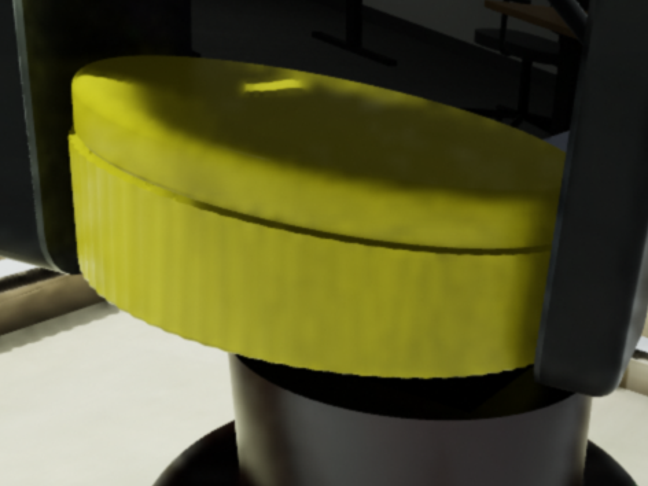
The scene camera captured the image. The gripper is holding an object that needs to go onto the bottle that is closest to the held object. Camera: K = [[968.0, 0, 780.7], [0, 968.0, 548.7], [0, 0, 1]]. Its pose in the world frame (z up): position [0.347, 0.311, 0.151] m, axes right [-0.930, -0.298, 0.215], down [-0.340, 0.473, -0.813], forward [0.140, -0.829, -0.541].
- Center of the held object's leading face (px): (351, 287)
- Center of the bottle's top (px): (423, 337)
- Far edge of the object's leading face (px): (355, 225)
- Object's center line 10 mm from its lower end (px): (356, 174)
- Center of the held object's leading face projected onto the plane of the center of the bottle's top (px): (352, 321)
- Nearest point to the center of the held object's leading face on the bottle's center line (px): (423, 303)

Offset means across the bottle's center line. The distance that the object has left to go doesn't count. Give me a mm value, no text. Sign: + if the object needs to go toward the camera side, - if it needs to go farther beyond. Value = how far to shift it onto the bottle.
2.3

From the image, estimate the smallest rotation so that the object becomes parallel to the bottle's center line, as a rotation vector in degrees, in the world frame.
[-4, 1, 0]

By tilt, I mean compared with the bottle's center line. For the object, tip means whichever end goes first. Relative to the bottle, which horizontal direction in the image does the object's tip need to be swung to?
Right

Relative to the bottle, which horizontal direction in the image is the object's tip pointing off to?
Left

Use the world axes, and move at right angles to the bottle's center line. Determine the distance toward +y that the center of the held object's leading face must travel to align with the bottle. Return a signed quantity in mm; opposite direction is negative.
-1.8

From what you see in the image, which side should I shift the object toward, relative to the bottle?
The right

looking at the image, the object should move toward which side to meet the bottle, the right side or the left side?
the right side

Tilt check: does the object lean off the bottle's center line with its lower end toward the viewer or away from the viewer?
Toward

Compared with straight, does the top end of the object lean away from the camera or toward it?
away
